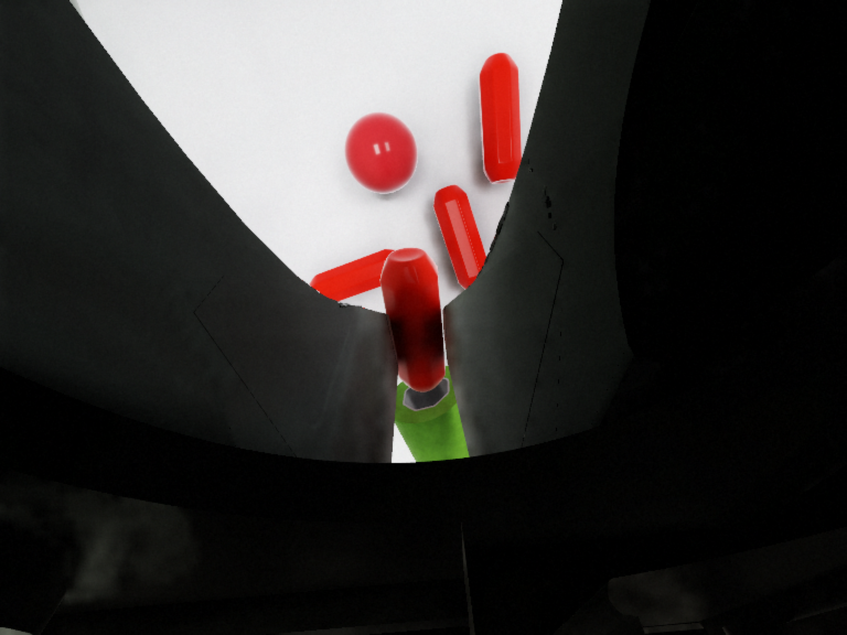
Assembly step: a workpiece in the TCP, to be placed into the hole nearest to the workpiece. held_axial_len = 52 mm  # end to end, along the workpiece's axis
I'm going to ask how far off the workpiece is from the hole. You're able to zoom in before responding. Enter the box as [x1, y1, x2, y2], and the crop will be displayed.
[270, 250, 510, 490]
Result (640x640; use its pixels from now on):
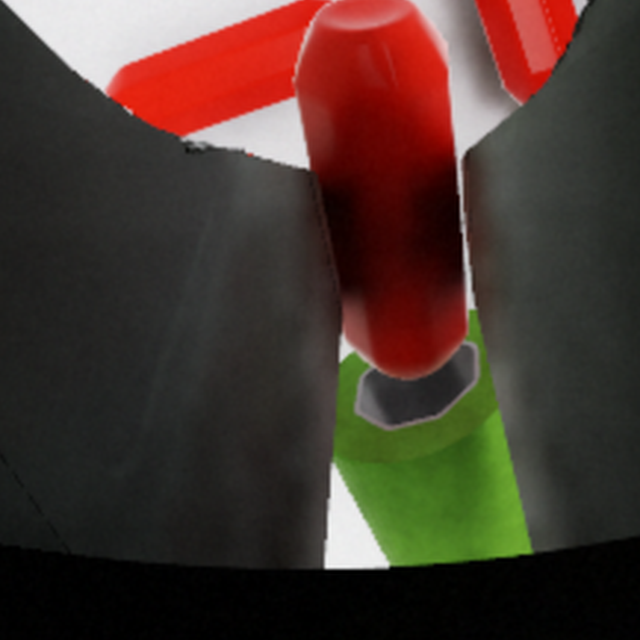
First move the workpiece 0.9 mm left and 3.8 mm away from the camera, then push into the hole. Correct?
No. Swing the workpiece's rear end 12 deg left and 13 deg away from the camera, pivoting on its leading end. Then make that move, and slide it straight in.
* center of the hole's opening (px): [417, 378]
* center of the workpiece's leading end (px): [410, 350]
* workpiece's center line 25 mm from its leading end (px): [391, 210]
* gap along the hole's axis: 7.6 mm
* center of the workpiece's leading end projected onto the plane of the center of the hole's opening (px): [429, 390]
